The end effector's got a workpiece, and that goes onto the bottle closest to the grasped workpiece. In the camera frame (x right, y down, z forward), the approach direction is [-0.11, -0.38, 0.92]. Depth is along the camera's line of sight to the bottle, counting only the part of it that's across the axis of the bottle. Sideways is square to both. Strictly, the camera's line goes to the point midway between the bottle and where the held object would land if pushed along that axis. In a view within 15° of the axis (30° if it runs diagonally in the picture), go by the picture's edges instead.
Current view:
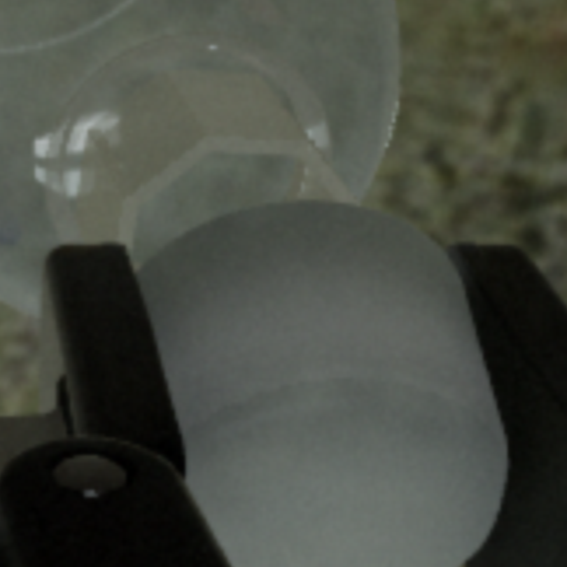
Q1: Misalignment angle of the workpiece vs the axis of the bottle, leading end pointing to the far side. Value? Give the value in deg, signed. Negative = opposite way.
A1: -13

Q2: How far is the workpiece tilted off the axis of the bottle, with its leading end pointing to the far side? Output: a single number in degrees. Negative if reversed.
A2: -13

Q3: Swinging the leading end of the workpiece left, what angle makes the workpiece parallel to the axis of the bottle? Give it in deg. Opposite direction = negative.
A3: +13

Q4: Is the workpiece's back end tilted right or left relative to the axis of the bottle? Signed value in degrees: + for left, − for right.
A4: +13

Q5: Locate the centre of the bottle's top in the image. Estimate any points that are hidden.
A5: (237, 254)

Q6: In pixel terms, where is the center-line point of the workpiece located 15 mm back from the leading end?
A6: (315, 473)

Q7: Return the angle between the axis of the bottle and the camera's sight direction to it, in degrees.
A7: 30 deg

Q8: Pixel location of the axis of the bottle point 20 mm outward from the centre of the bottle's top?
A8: (301, 367)

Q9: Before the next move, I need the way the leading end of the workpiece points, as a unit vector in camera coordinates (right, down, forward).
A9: [-0.02, -0.64, 0.77]

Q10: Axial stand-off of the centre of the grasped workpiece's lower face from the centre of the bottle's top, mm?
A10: 15 mm

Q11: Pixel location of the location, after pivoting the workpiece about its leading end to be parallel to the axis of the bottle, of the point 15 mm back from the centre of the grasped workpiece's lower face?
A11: (340, 426)

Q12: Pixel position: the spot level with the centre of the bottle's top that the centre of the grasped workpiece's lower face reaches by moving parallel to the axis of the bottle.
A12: (239, 250)

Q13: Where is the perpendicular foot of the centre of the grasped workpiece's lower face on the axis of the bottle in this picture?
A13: (282, 334)
